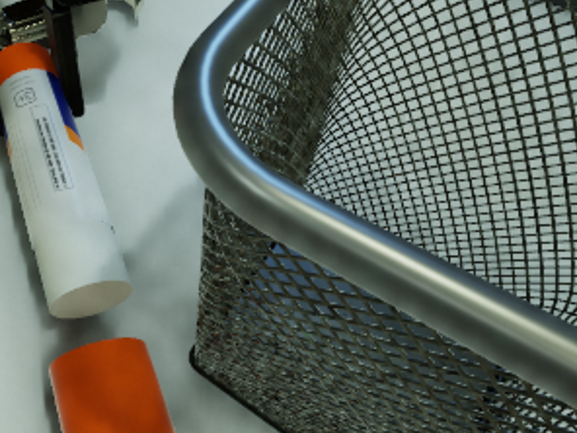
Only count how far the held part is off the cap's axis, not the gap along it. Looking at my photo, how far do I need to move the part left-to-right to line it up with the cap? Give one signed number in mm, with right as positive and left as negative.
-2.7 mm
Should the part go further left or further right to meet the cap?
left
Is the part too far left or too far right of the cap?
right
